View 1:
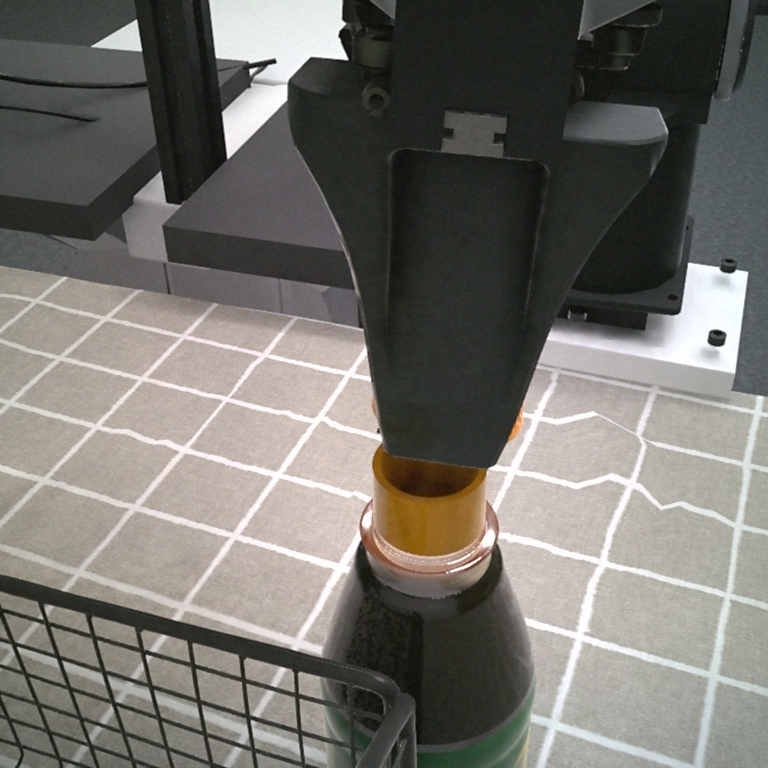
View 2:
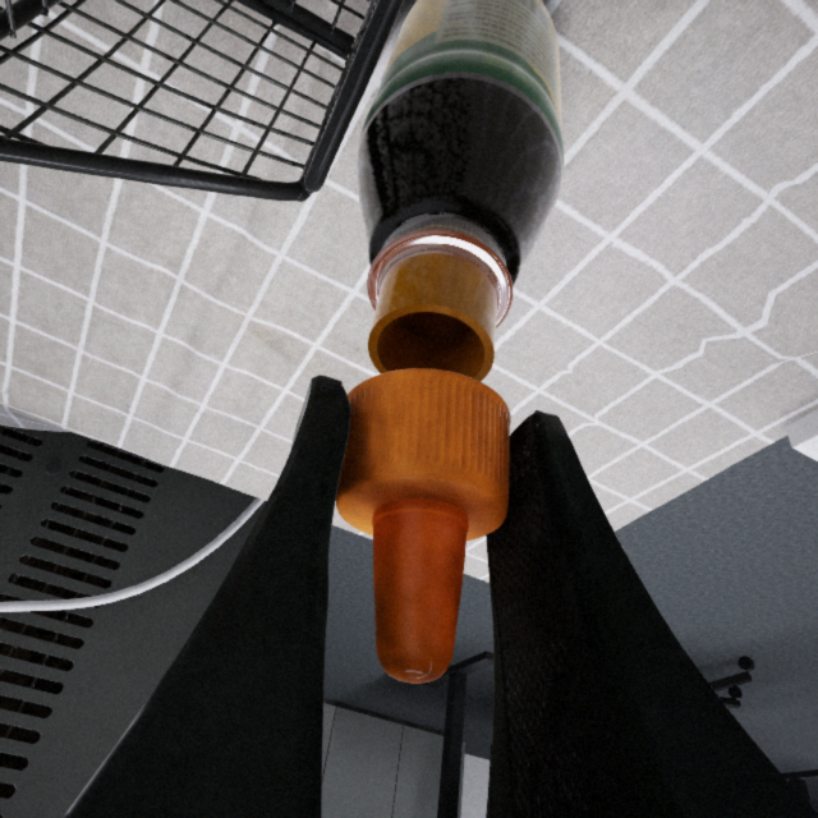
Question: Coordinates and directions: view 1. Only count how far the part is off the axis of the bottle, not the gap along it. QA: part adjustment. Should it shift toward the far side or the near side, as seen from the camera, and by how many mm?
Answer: Near side, 1.3 mm
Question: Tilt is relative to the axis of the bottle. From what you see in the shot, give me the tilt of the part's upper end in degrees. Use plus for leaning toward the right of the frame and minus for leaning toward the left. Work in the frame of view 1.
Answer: 6°
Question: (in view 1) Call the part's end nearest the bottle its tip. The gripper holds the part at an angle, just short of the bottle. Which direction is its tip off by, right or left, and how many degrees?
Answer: Left, 6 degrees
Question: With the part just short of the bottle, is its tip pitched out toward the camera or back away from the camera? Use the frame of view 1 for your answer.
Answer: Out toward the camera
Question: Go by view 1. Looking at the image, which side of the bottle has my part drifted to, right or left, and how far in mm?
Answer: Right, 3.3 mm
